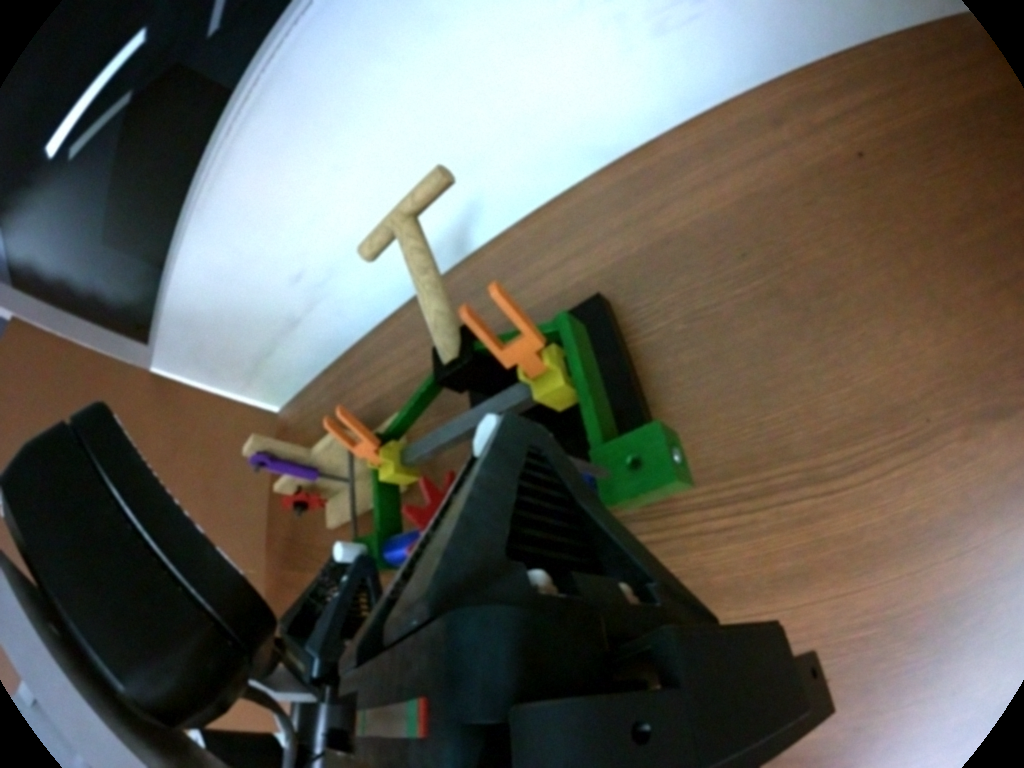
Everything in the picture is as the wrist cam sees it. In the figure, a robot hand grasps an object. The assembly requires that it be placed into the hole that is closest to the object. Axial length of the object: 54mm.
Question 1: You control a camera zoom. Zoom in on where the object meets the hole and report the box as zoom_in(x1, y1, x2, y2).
zoom_in(560, 420, 690, 550)
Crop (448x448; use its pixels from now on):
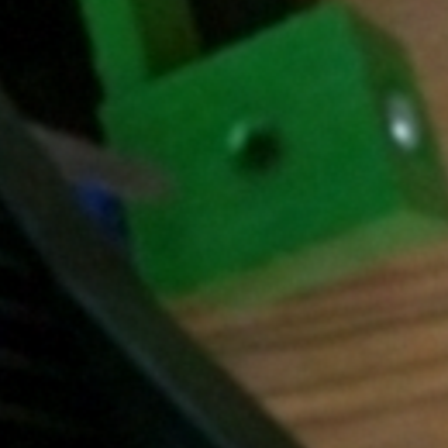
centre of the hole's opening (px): [256, 148]
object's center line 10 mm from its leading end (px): [105, 169]
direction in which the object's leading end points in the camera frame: [0.84, 0.34, 0.42]
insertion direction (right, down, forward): [0.64, 0.30, 0.71]

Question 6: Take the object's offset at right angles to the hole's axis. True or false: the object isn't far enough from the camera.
True

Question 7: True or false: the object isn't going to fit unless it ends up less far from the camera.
False

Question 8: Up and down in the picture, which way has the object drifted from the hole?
Down

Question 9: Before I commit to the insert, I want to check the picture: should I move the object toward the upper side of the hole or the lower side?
Move it toward the upper side in the picture.

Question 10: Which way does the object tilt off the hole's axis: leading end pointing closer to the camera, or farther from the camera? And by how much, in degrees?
20° closer

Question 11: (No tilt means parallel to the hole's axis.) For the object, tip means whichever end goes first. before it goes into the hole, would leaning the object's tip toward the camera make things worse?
yes
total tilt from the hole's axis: 20°
